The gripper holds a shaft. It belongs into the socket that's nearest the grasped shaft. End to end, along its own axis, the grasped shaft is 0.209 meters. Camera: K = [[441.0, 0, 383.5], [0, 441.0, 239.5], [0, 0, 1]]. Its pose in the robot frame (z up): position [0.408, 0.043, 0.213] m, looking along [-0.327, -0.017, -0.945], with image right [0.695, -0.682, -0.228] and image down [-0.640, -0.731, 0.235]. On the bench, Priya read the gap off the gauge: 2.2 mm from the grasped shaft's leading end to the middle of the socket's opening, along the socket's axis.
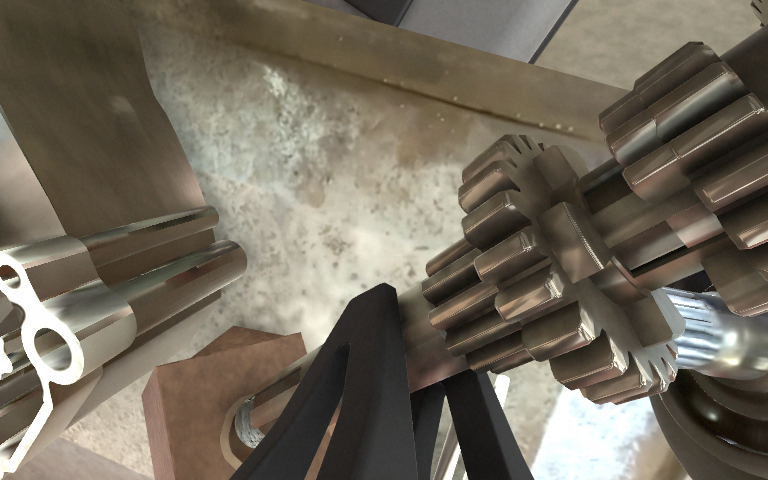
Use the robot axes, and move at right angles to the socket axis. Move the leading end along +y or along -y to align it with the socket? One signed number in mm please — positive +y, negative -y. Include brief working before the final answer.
Move down in the image ≈ 3.7 mm, along [-0.20, -0.91, 0.36]
Move farther from the camera ≈ 1.1 mm, along [0.44, -0.41, -0.80]
y: 3.7 × -0.91 + 1.1 × -0.41 = -3.8 mm
So: -3.8
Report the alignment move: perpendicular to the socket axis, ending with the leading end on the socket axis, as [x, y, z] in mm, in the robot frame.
[-0.3, -3.9, 0.5]
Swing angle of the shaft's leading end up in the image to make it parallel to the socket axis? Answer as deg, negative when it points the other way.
1
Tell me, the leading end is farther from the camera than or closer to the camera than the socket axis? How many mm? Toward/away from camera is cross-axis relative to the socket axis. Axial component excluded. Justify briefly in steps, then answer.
Leading end at (257, 422), socket at (261, 432)
Gap along the axis ≈ 2.2 mm
Pushed straight in, it lands at (255, 423)
Its miss has a component of 3.3 px closer to the camera
Scale that way ≈ 3.0 px/mm
Offset = 3.3 / 3.0 = 1.1 mm
So: closer, 1.1 mm
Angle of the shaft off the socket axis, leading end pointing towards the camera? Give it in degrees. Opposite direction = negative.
11
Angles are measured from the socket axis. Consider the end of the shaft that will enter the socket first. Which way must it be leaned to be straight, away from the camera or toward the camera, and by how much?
Away from the camera, 11°
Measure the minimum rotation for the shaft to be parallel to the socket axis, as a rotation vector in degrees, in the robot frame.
[-2, -10, 3]
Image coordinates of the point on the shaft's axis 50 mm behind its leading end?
(340, 378)
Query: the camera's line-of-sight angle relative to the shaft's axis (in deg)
28 deg
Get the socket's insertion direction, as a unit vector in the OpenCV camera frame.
[-0.50, 0.45, 0.74]
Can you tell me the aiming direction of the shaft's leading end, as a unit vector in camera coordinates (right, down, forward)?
[-0.63, 0.49, 0.61]
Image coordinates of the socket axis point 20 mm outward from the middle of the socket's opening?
(280, 424)
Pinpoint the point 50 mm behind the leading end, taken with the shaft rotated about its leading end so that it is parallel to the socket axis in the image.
(312, 394)
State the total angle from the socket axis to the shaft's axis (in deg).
11 deg
